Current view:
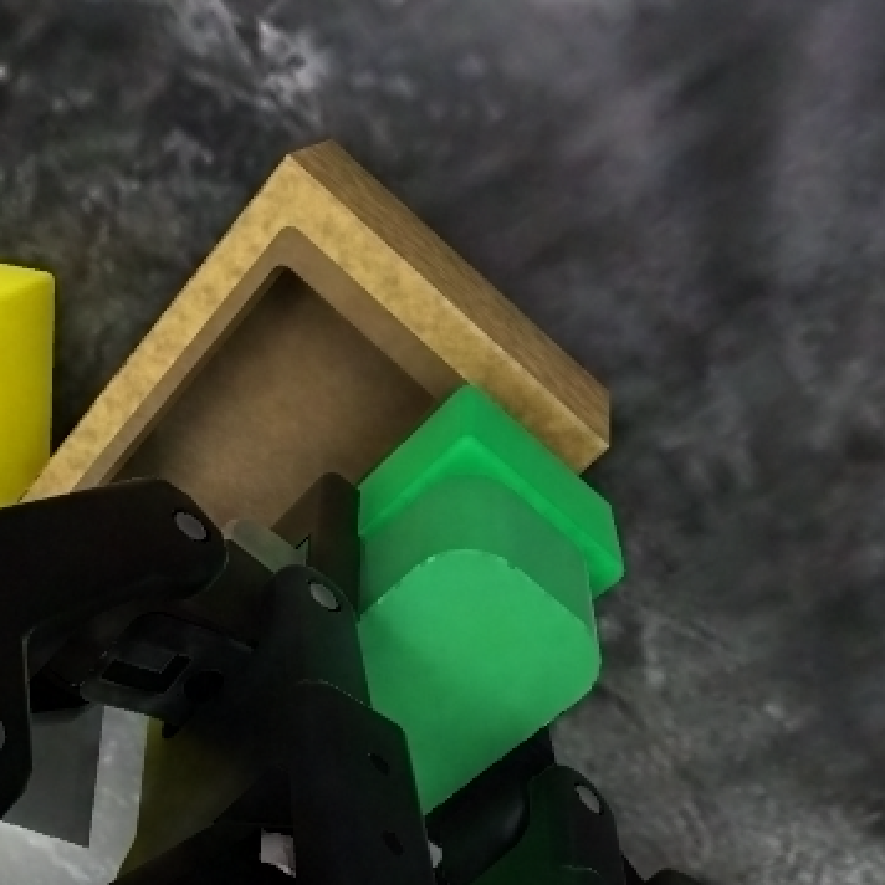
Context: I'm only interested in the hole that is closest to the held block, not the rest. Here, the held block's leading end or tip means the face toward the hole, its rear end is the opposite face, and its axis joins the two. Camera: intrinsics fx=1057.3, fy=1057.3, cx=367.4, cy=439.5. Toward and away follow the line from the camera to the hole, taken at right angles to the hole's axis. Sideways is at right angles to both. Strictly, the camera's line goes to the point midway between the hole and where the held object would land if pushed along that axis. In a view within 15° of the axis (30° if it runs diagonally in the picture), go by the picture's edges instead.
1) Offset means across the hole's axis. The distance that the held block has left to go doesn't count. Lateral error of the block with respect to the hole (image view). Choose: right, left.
Right
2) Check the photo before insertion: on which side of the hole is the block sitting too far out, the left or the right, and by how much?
The right, 31.9 mm
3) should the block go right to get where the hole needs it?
no
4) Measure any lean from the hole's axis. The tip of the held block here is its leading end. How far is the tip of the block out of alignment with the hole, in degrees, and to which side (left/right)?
8 degrees, left
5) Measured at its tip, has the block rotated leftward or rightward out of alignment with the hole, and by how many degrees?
Leftward, 8°
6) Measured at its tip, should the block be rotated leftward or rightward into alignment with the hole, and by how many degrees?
Rightward, 8°
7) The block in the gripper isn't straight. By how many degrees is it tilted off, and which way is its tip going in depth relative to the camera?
2°, tip toward the camera
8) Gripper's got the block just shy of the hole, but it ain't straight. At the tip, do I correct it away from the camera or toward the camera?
Away
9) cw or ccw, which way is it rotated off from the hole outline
cw
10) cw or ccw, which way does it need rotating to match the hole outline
ccw
